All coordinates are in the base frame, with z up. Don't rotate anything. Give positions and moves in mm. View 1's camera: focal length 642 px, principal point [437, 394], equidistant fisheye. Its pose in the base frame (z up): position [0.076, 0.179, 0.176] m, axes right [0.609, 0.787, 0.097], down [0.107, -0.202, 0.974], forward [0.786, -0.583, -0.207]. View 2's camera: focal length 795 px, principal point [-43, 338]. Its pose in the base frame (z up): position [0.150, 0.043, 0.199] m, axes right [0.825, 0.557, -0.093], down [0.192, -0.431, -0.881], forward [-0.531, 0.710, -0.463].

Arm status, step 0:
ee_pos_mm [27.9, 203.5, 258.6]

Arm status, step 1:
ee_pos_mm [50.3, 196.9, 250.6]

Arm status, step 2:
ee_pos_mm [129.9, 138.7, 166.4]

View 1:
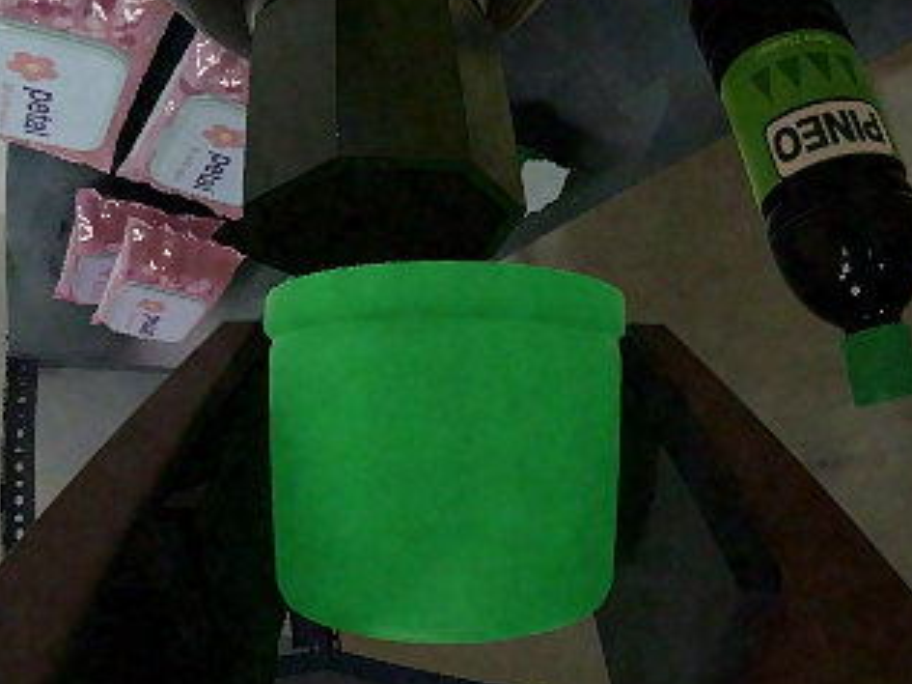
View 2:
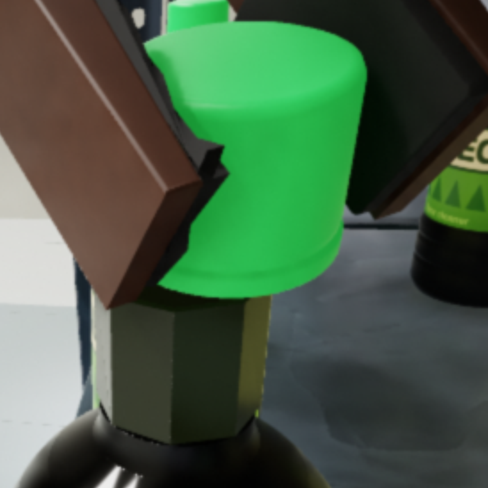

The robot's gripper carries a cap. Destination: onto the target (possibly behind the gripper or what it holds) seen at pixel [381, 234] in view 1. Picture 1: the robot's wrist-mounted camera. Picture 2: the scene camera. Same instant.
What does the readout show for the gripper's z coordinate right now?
166.4 mm
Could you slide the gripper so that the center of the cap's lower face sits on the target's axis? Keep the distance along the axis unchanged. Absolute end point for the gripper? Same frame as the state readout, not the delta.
[125.2, 136.3, 166.4]
